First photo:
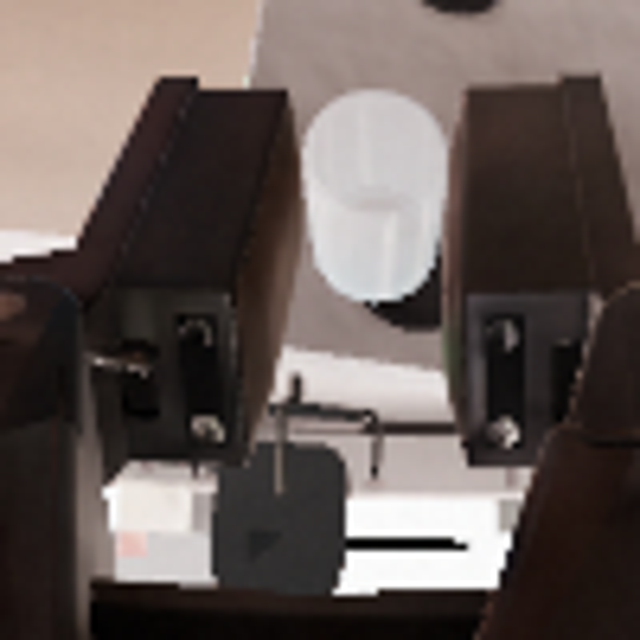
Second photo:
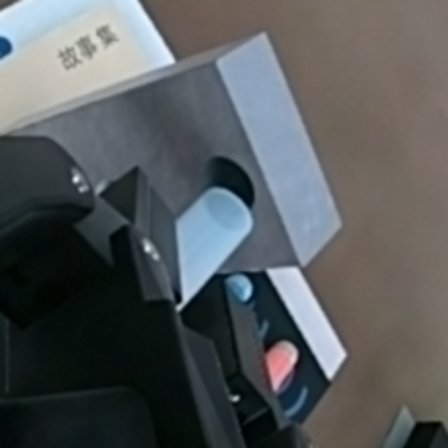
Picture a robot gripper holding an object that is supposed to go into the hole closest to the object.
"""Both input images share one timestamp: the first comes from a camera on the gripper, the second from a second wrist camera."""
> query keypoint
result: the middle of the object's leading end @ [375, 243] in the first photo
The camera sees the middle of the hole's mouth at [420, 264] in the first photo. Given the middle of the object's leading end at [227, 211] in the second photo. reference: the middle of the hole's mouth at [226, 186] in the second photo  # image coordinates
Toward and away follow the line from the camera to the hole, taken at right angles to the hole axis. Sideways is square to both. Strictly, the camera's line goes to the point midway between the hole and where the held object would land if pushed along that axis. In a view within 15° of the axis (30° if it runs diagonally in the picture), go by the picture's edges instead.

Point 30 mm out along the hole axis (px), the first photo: [462, 216]
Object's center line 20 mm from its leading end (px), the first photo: [375, 191]
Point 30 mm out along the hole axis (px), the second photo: [156, 243]
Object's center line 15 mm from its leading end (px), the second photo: [193, 247]
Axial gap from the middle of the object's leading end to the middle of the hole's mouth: 0.20 cm
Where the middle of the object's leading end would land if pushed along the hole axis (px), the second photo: [231, 208]
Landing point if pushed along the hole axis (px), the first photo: [373, 246]
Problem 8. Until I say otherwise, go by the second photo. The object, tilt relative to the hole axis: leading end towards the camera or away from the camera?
Towards
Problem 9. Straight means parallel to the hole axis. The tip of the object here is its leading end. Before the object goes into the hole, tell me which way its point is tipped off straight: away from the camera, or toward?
Toward
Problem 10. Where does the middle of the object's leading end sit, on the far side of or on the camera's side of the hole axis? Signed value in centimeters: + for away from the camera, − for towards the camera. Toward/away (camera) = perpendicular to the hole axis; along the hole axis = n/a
0.37
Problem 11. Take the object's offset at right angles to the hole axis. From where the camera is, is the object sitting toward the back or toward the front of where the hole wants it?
back
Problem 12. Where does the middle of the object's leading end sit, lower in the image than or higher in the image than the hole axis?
Lower
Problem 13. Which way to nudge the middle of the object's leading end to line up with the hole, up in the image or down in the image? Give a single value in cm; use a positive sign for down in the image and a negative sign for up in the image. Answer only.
-0.52
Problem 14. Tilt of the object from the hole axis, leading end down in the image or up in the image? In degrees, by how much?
Up, 5 degrees
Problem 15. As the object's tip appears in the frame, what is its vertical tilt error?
Tip tilted up
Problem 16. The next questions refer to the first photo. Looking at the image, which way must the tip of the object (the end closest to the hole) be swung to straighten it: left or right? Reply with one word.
left
